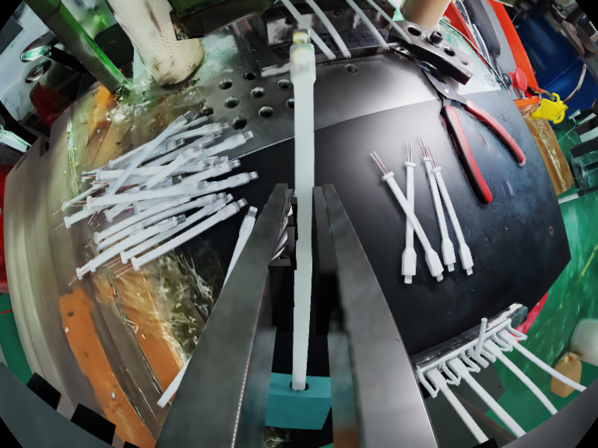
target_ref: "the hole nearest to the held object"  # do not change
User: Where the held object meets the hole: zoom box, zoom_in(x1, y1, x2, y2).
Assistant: zoom_in(250, 320, 350, 420)
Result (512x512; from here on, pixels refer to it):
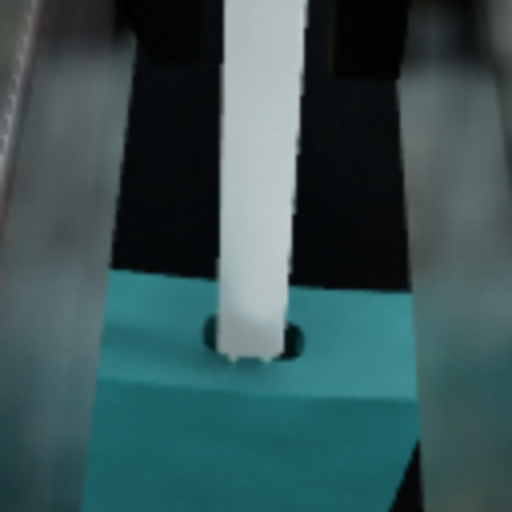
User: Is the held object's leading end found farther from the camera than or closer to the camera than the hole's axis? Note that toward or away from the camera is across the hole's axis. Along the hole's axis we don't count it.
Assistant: Closer
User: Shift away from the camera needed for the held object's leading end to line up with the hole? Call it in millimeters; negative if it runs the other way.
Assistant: 4
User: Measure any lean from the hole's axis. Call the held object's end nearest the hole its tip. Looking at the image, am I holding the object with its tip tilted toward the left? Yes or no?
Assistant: No
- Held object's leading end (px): (249, 360)
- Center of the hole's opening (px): (253, 337)
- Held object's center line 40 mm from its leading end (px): (250, 82)
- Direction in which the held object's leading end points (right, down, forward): [0.00, 0.97, 0.23]
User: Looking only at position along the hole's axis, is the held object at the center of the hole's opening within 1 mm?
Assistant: Yes
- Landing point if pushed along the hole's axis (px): (248, 363)
